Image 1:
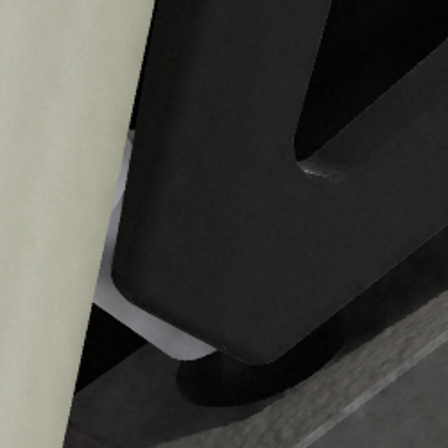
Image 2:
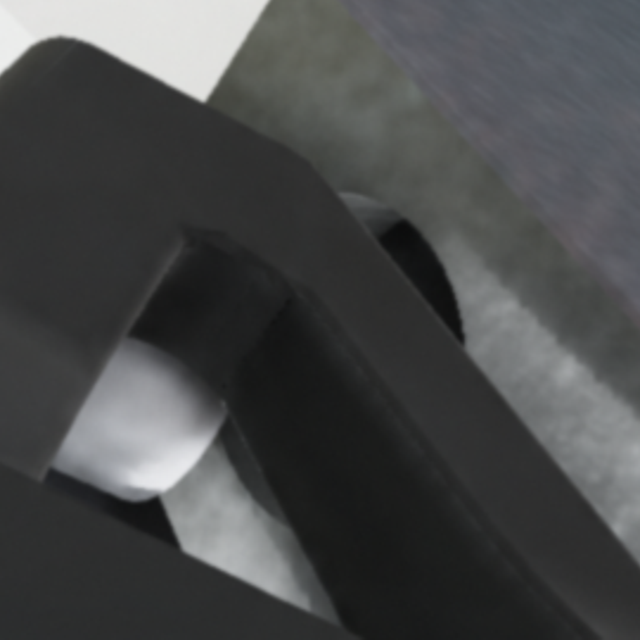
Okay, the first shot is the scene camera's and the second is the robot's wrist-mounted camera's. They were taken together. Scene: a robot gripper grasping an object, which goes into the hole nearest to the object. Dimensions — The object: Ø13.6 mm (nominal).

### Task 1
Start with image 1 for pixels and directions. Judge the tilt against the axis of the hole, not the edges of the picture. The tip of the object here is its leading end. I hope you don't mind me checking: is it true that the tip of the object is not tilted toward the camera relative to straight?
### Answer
Yes
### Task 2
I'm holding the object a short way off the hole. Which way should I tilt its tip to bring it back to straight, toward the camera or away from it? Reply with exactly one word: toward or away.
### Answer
toward
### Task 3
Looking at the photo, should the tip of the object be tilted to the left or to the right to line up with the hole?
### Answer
To the left.
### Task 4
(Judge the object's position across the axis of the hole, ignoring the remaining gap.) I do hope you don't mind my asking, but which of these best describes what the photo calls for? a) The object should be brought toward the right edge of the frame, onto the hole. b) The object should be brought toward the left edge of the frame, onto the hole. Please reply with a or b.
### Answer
a
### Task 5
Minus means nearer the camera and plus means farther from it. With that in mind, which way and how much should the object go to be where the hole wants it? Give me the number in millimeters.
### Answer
+1.6 mm
